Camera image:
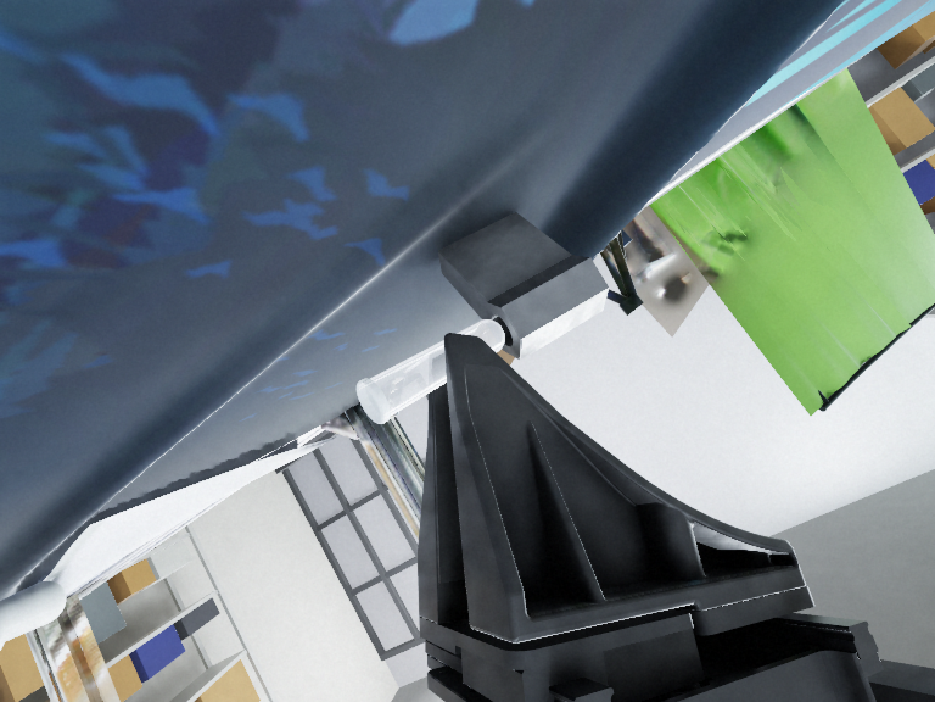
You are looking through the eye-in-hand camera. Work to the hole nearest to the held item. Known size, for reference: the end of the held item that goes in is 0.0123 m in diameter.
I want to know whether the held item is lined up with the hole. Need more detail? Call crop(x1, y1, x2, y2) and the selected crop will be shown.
crop(390, 280, 550, 440)
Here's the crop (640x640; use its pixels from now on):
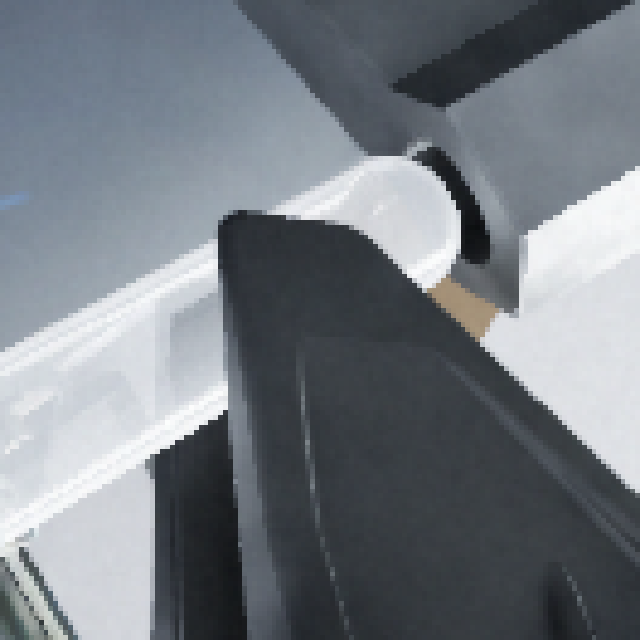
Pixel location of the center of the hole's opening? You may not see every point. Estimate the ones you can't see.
[447, 201]
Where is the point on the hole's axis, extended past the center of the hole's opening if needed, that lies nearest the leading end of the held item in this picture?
[435, 208]
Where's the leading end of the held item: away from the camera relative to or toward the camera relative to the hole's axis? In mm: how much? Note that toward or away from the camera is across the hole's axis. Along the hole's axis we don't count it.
0 mm
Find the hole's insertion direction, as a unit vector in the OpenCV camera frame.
[0.84, -0.48, 0.25]
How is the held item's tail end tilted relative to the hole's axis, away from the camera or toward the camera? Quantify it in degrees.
Toward, 19°
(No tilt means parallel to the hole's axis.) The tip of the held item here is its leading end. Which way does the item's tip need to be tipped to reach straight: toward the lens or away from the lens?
Toward the lens, by 19°.
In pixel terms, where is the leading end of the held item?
[433, 203]
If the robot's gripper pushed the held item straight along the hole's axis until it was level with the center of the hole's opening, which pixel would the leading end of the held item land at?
[445, 196]
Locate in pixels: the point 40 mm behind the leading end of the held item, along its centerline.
[75, 405]
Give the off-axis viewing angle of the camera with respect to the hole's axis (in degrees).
70°
